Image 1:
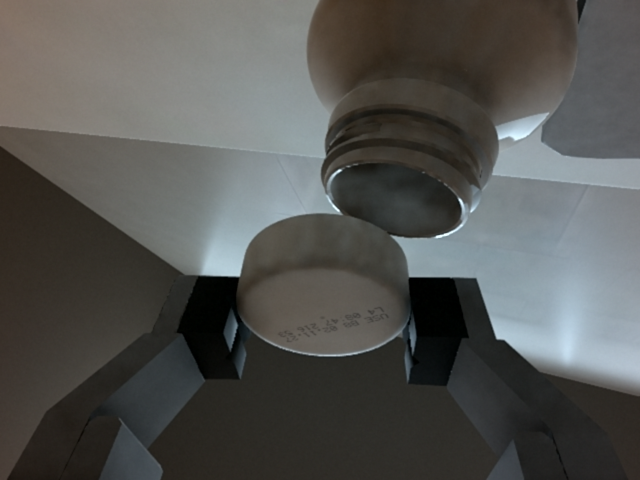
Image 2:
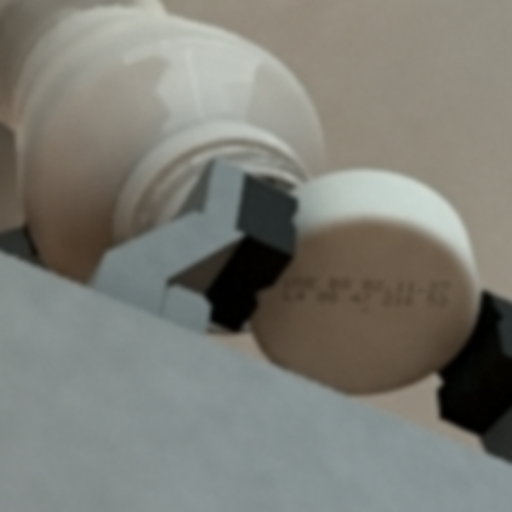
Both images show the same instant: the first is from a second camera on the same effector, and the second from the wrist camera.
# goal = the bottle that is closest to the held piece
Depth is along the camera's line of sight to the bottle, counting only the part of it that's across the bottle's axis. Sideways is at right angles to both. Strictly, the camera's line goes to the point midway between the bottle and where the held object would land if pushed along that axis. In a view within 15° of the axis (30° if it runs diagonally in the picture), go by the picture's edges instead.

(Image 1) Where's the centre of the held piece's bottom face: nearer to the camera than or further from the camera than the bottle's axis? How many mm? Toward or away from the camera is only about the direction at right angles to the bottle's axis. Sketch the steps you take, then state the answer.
Image 1: leading end at (325, 270), bottle at (392, 205)
Image 2: leading end at (359, 266), bottle at (245, 255)
Let g be the gap along the axis, d the offset away from image 1's camera, and s the offset to the right in image 1
s ≈ -10.7 mm
In image 1 it looks 18.9 mm out along the axis: 0.87 g + 0.49 d + 0.03 s = 18.9
In image 2 it looks 13.7 mm across the axis (right is positive): 0.94 d - 0.34 s = 13.7
Solving: g = 16.1 mm, d = 10.7 mm
Answer: Further, 10.7 mm
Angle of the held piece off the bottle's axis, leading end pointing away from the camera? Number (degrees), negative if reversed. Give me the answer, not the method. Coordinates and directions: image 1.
21
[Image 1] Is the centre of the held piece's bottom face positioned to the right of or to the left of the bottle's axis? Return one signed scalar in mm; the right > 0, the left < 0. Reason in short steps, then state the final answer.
Leading end at (325, 270), bottle at (392, 205)
Gap along the axis ≈ 16.1 mm
Pushed straight on, it lands at (343, 213)
Its miss has a component of 44.7 px to the left
Scale that way ≈ 4.18 px/mm
Offset = 44.7 / 4.18 = 10.7 mm
Answer: -10.7
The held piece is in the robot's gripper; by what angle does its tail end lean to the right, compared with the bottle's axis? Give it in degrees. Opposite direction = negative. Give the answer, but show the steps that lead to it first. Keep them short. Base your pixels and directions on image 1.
Leading end at (325, 270)
10 mm back along its center line: (323, 306)
If it were straight, that would be at (312, 310)
The difference has a component of 9.6 px to the right
At about 4.43 px/mm, that's 9.6 / 4.43 = 2.2 mm
Its tail end leans asin(2.2 / 10) = 13° that way, so its leading end points to the left
Answer: 13
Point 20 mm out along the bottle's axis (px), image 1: (370, 286)
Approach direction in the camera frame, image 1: [0.30, -0.88, 0.37]
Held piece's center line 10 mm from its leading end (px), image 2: (362, 301)
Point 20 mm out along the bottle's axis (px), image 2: (287, 304)
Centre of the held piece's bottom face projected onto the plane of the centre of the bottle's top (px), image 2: (321, 230)
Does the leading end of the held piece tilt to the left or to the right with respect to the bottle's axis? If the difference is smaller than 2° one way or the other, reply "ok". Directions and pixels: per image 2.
Right
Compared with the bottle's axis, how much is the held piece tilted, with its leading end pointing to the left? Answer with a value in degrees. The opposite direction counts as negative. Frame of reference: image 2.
-23
